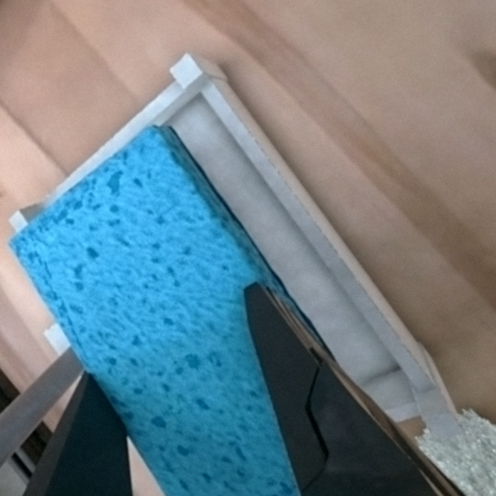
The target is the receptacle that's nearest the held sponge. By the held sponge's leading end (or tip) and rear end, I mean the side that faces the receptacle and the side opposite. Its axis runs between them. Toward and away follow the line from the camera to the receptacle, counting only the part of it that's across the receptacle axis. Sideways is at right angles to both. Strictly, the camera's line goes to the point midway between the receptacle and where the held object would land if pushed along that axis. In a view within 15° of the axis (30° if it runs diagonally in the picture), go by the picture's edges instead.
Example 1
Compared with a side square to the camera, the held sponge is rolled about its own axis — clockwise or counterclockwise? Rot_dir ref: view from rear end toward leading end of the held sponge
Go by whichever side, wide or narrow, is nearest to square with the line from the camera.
Clockwise

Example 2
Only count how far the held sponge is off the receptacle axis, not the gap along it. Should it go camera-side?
No.

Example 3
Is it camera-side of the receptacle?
Yes.

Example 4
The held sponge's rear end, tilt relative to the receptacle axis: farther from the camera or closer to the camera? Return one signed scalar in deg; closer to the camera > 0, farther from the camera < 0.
4.7

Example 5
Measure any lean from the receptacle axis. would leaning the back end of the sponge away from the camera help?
yes

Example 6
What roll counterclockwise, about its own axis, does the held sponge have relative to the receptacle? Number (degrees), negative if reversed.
0.0
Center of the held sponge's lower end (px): (187, 316)
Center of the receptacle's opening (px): (205, 295)
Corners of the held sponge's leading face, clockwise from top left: (36, 231), (171, 119), (387, 429), (201, 492)
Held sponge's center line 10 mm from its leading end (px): (176, 331)
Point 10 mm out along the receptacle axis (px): (197, 308)
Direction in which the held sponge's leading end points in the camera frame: [0.35, -0.14, 0.93]

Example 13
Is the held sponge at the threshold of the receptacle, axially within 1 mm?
No
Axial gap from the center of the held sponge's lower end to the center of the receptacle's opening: 24 mm
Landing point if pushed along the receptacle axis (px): (207, 283)
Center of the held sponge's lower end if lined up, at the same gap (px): (185, 329)
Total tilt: 5.2°
